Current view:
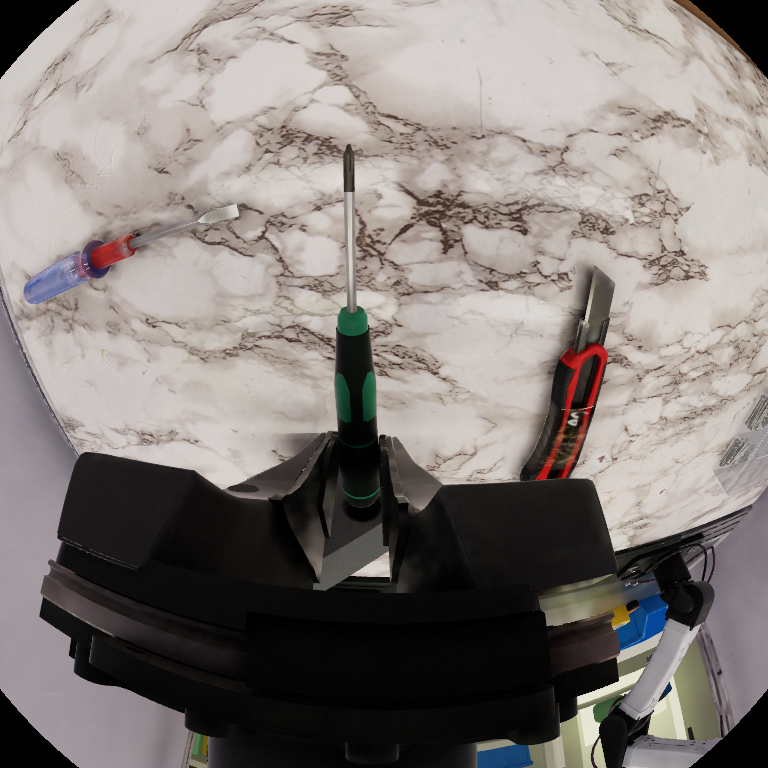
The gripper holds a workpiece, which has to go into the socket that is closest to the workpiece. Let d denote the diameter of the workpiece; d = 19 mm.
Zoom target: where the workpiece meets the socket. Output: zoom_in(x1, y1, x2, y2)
zoom_in(260, 330, 450, 520)
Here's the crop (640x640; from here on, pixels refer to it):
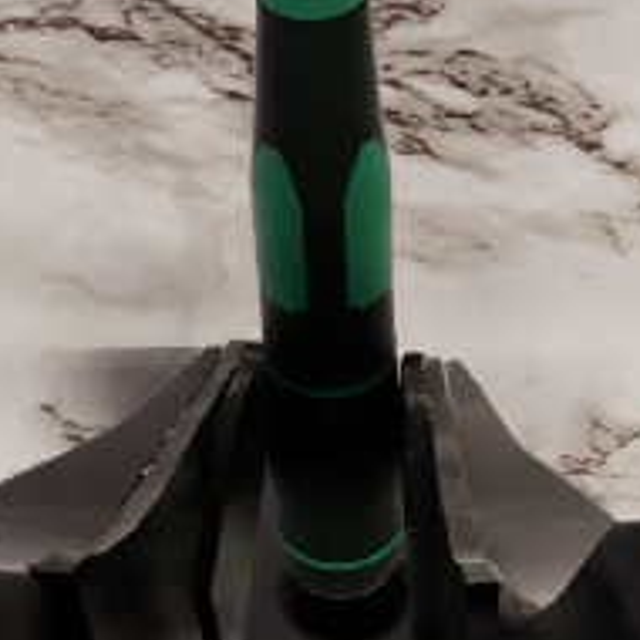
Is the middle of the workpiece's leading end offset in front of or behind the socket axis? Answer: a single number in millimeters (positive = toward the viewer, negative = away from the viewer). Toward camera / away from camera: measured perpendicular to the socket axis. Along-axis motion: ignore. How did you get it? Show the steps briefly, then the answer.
Leading end at x=342, y=555, socket at x=346, y=591
Gap along the axis ≈ 12.1 mm
Pushed straight in, it lands at x=345, y=599
Its miss has a component of 8.4 px toward the viewer
Scale that way ≈ 5.01 px/mm
Offset = 8.4 / 5.01 = 1.7 mm
So: 1.7
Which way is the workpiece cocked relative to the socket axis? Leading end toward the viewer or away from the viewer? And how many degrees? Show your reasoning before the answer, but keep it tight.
Leading end at x=342, y=555
50 mm back along its center line: x=328, y=335
If it were straight, that would be at x=326, y=309
The difference has a component of 24.4 px toward the viewer
At about 5.47 px/mm, that's 24.4 / 5.47 = 4.5 mm
Its tail end leans asin(4.5 / 50) = 5° that way, so its leading end points away from the viewer
So: Away, 5°
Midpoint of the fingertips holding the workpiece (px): x=331, y=352
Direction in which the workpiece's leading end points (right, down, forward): [-0.02, 0.77, 0.64]
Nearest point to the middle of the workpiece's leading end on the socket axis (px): x=343, y=546
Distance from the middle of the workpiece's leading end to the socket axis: 1.7 mm
